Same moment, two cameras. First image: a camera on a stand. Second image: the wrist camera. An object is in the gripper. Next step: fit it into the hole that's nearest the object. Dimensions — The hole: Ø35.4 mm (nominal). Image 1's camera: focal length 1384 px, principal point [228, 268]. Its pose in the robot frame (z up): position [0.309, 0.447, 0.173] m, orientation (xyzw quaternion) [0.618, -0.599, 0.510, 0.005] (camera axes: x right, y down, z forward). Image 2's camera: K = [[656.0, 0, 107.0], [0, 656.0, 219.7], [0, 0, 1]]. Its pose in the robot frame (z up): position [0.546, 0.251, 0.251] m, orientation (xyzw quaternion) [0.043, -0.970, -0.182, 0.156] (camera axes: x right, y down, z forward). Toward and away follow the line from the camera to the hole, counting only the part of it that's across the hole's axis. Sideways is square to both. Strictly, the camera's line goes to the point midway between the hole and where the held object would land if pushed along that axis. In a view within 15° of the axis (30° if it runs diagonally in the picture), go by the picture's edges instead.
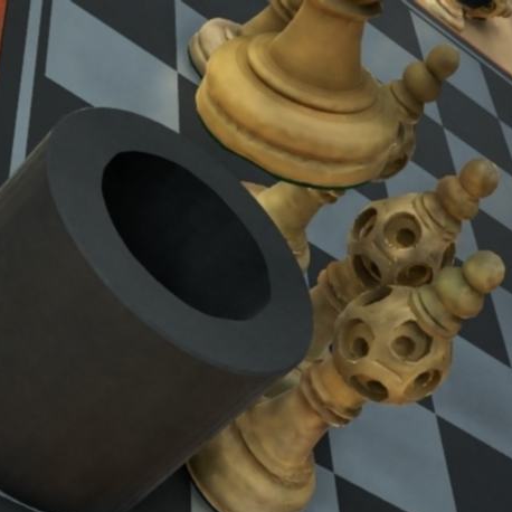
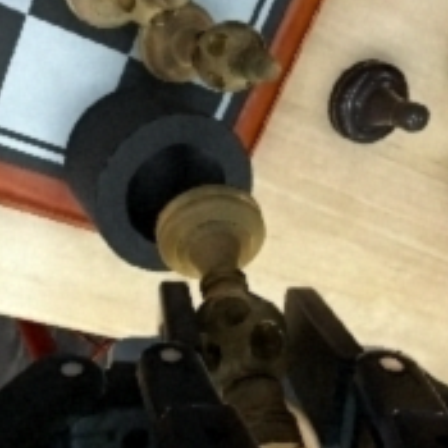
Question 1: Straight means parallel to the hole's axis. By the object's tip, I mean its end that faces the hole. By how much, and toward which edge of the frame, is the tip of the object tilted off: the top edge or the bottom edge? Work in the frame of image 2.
22° toward the top edge
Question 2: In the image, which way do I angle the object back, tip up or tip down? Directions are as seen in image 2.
Tip down
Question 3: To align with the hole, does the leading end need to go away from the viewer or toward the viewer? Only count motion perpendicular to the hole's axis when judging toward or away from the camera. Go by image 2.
away
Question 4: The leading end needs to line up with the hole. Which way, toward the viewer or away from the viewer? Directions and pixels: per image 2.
away
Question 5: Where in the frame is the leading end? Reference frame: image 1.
[289, 133]
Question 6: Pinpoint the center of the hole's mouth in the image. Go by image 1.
[189, 233]
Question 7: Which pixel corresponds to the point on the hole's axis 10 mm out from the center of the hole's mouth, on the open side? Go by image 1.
[227, 195]
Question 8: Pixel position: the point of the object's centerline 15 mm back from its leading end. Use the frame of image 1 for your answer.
[321, 50]
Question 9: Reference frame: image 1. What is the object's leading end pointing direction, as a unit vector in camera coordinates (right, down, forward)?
[-0.29, 0.77, 0.56]
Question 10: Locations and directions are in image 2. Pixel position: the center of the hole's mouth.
[177, 196]
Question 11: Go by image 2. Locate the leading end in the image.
[207, 223]
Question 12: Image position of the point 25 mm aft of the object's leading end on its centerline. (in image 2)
[224, 285]
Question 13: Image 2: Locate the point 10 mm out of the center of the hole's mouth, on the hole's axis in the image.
[189, 206]
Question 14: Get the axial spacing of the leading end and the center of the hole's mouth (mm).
24.9 mm
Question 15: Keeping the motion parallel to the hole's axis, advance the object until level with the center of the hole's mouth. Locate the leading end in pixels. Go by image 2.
[175, 194]
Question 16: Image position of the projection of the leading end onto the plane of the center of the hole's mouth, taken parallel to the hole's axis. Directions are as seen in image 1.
[190, 231]
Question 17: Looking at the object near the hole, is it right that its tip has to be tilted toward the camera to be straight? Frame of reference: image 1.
Yes
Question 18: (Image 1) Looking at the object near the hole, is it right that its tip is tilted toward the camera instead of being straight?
No
